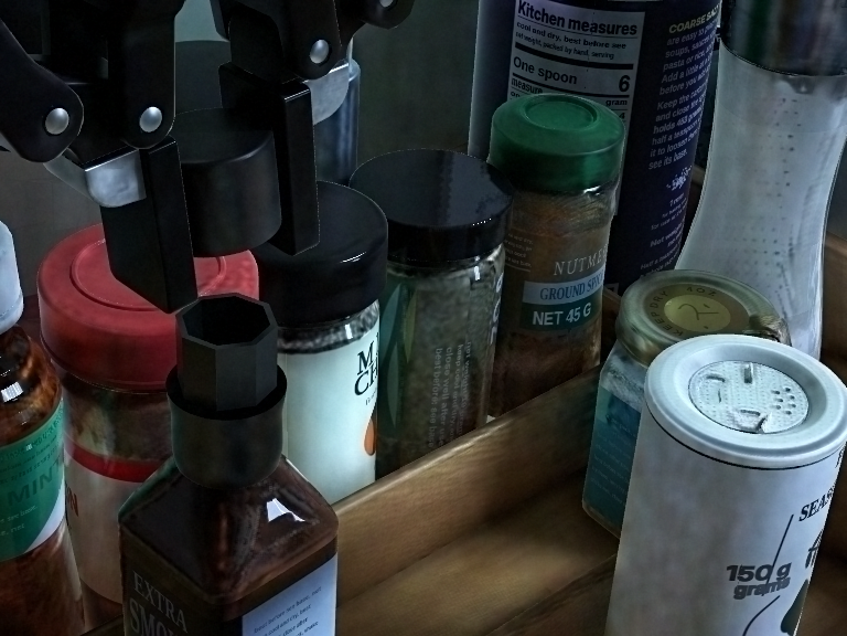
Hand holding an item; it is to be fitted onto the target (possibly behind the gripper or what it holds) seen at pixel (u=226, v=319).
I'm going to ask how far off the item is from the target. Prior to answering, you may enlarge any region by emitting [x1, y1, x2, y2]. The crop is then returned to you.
[30, 90, 350, 410]
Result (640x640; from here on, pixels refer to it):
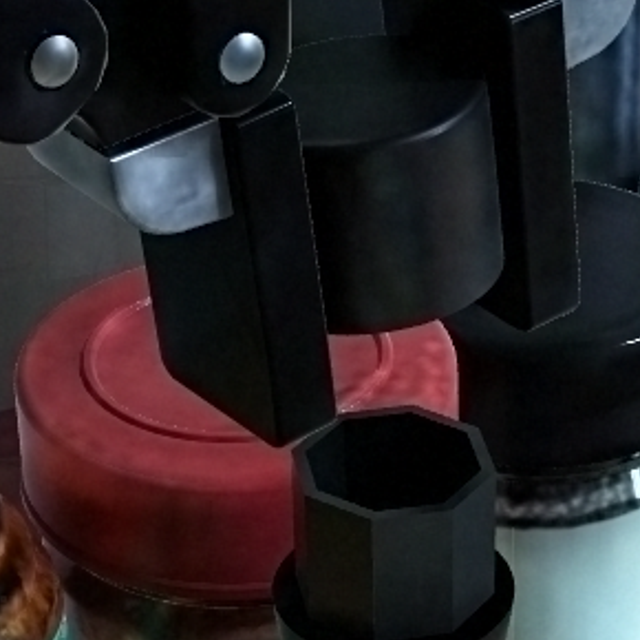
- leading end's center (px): (376, 271)
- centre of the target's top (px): (393, 460)
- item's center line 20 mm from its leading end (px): (348, 91)
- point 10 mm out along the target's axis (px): (392, 379)
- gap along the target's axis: 22.1 mm
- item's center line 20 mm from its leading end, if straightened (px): (373, 95)
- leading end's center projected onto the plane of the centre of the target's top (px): (379, 453)

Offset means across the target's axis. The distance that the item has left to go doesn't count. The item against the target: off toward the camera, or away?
away

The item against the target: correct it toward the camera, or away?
toward the camera

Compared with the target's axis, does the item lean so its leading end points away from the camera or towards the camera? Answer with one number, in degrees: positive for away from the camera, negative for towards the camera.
-3

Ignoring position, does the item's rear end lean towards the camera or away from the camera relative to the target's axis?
away

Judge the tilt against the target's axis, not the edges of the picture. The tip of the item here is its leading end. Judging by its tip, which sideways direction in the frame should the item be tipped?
Left

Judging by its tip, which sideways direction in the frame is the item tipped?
Right
